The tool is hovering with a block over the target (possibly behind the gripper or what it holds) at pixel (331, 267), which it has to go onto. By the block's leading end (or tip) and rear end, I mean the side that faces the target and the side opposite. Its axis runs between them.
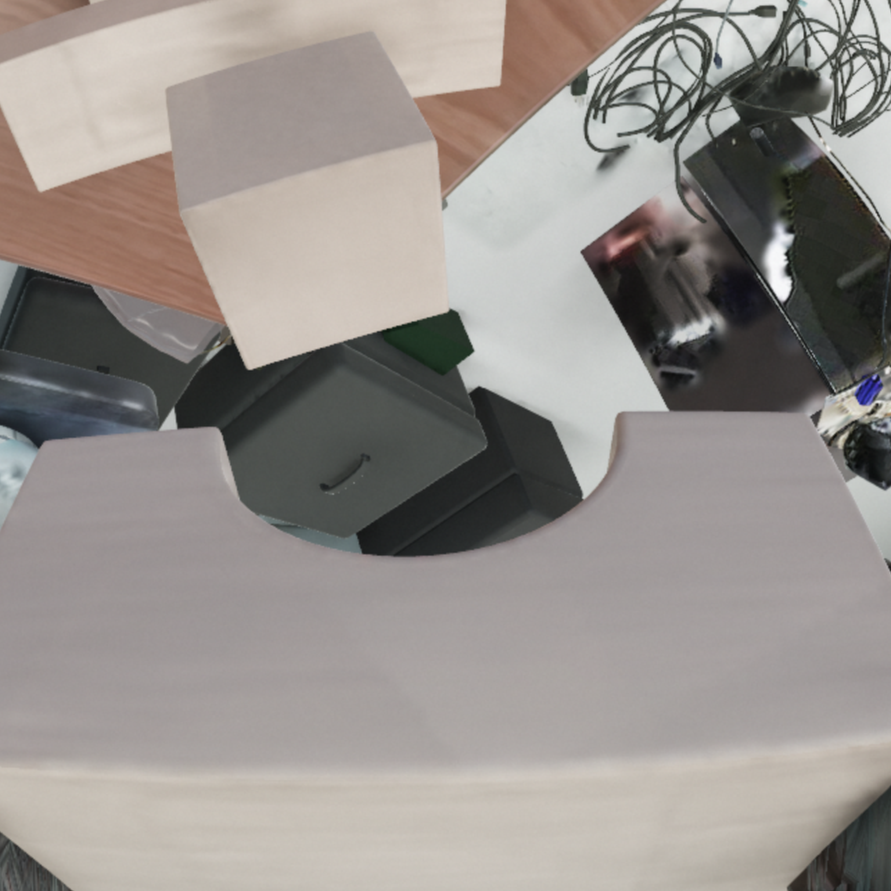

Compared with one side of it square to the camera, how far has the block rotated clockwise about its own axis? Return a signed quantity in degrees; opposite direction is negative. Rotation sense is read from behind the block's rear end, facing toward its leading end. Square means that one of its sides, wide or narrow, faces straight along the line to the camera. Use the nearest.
-2

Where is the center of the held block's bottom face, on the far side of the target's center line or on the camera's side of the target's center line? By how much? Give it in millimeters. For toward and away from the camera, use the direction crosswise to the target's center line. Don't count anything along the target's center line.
camera's side, 6.3 mm

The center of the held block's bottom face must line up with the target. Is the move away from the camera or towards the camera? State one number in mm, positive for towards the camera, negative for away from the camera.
-6.3

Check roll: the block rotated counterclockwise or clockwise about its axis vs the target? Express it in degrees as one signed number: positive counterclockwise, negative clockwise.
-5

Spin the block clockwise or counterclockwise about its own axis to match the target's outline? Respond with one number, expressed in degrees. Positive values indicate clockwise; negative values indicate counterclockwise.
-5

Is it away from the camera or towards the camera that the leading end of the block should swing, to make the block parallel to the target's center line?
towards

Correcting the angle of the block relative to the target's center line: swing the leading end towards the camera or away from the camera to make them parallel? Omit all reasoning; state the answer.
towards

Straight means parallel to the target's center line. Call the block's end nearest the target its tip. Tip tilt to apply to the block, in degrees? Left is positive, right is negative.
+13°

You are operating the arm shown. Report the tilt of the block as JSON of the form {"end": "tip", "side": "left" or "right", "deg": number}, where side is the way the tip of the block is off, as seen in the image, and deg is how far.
{"end": "tip", "side": "right", "deg": 13}

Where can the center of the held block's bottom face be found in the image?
[427, 546]

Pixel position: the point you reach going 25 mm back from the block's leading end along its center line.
[430, 822]

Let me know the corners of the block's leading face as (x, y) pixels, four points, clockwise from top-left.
[39, 437], [810, 408], [726, 631], [145, 649]

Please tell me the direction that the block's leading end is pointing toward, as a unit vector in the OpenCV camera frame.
[0.00, -0.75, 0.66]

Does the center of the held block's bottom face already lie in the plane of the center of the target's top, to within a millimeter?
no

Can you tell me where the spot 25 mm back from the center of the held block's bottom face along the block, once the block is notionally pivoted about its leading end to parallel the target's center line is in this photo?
[519, 830]

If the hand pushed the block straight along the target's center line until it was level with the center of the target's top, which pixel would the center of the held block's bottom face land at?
[323, 229]

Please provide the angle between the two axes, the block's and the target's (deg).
23°
